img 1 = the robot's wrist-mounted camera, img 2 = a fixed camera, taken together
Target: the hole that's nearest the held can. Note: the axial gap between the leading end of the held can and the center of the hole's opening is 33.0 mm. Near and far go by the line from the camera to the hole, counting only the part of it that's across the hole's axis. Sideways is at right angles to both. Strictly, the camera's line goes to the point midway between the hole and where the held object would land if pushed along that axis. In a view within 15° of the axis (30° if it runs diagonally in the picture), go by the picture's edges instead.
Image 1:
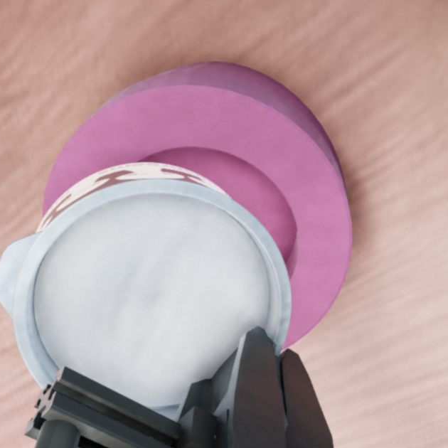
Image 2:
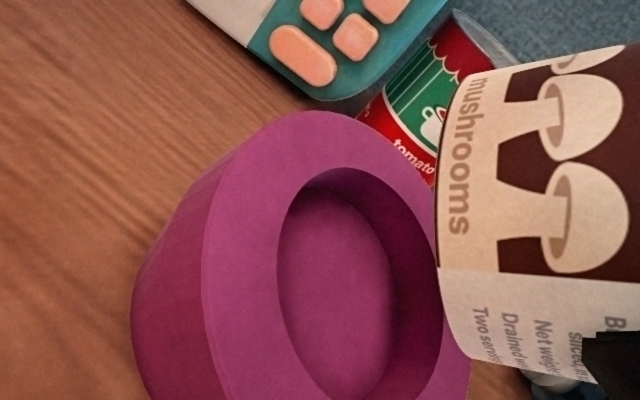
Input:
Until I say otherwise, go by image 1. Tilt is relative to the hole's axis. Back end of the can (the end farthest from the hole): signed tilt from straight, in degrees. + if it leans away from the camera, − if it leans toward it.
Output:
-15°
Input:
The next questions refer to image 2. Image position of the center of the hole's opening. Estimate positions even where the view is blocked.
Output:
(374, 281)
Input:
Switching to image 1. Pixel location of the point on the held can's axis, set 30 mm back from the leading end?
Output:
(158, 313)
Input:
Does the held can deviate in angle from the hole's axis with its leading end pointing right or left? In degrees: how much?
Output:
left, 11°
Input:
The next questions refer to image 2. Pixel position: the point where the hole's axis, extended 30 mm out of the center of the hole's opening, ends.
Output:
(471, 261)
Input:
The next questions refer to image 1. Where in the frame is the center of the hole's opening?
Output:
(198, 245)
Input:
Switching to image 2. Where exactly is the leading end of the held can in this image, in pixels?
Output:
(481, 215)
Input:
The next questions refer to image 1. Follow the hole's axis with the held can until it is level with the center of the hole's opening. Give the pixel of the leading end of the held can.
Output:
(167, 230)
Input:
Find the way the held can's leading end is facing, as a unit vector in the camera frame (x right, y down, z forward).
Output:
[-0.26, -0.35, 0.90]
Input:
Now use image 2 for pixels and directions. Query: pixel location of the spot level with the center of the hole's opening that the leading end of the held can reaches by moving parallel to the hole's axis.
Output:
(377, 244)
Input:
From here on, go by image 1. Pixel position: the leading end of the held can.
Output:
(149, 277)
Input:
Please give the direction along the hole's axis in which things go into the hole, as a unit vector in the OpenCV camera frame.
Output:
[0.00, -0.52, 0.85]
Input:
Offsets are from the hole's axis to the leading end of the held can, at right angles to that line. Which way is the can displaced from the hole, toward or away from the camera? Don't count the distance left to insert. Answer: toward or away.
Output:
toward
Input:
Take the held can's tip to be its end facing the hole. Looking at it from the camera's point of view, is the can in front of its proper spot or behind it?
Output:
front
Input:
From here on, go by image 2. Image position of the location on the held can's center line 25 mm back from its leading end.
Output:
(607, 214)
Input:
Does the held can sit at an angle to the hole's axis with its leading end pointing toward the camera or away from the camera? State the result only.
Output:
toward
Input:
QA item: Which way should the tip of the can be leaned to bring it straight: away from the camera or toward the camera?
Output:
The tip should be leaned 10° away from the camera.
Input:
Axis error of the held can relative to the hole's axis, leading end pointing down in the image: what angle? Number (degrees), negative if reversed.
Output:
-15
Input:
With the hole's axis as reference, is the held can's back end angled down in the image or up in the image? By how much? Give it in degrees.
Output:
down, 15°
